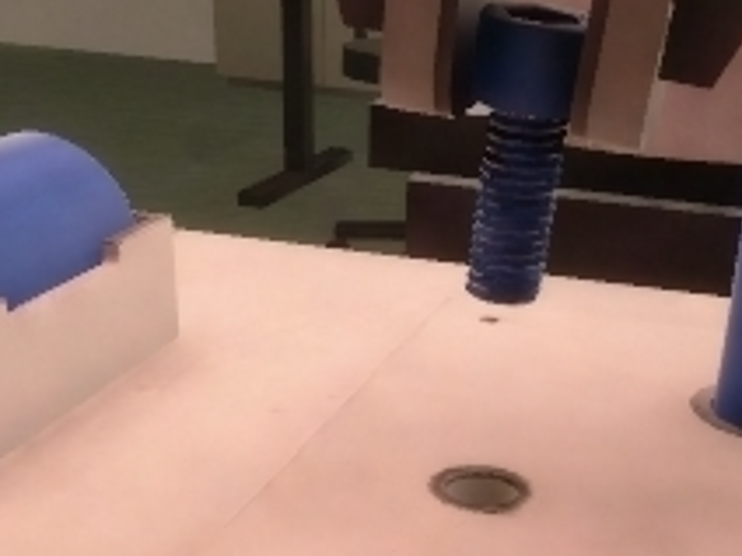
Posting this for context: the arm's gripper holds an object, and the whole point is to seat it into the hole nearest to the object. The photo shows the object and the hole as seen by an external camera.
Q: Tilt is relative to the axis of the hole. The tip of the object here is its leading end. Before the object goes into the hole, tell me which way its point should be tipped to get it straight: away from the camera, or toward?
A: Toward
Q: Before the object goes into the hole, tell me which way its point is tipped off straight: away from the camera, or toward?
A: Away
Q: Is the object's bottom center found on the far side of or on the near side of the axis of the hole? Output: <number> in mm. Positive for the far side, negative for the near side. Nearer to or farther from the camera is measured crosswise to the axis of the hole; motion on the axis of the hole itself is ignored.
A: 0
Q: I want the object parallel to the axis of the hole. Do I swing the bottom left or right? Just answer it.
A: right
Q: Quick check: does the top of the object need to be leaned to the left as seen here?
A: Yes.
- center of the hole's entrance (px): [482, 488]
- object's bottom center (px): [502, 292]
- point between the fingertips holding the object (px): [538, 32]
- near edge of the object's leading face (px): [500, 307]
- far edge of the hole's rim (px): [483, 472]
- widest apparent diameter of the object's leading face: 76 px
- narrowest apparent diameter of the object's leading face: 29 px
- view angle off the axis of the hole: 64°
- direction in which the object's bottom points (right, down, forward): [-0.11, 0.81, 0.58]
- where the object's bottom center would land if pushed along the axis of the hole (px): [487, 490]
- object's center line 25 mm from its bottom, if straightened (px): [519, 43]
